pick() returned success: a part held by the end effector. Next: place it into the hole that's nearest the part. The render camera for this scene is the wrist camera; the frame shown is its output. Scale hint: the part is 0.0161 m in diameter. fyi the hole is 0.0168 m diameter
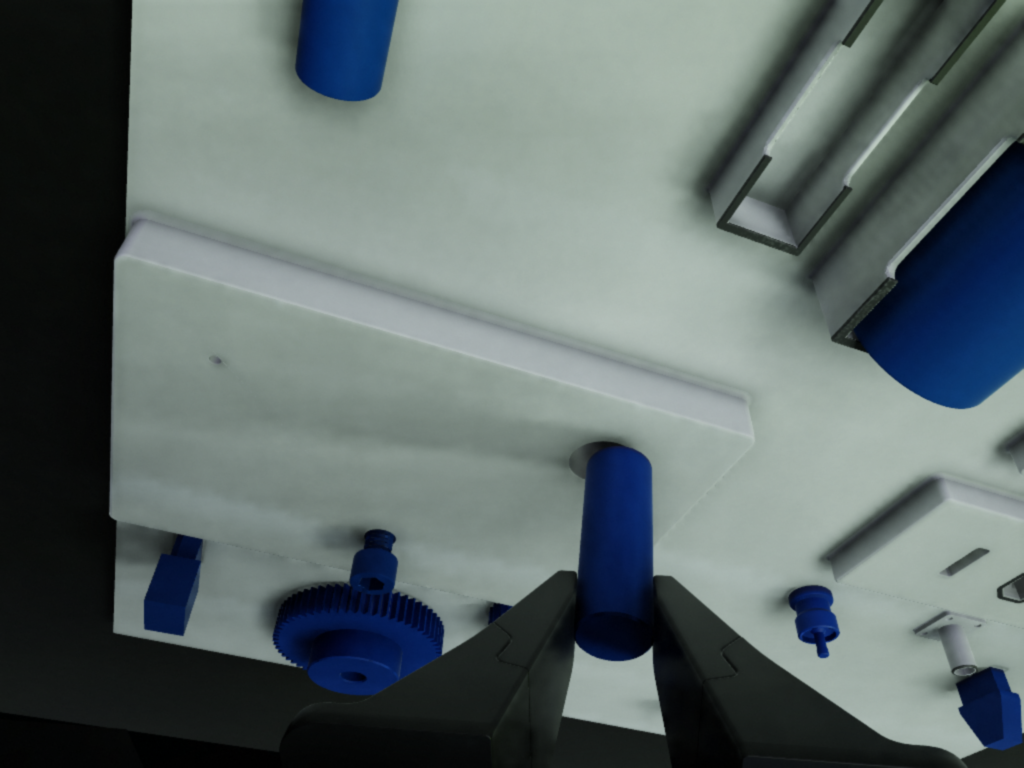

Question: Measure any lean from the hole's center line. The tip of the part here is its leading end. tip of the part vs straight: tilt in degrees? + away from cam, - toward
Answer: +9.9°

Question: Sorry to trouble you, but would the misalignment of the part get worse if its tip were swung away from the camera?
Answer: Yes

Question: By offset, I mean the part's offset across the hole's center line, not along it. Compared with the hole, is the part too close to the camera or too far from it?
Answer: Too close

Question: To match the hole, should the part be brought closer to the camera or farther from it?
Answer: Farther

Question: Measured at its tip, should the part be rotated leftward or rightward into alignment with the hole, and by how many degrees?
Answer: Leftward, 3.9°

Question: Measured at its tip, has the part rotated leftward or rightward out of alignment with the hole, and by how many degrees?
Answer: Rightward, 3.9°

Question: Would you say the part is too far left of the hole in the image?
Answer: No

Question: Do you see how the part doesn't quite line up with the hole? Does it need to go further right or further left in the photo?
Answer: It needs to go further left.
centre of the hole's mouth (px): (602, 462)
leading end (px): (619, 469)
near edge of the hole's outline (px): (600, 441)
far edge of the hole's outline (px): (603, 482)
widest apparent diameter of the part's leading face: 66 px
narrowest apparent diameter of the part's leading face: 47 px
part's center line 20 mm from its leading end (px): (617, 529)
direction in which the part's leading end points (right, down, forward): [0.13, -0.61, 0.78]

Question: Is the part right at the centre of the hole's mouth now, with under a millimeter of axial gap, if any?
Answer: no
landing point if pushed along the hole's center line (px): (618, 454)
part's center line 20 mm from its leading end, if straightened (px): (623, 538)
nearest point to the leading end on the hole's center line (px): (602, 477)
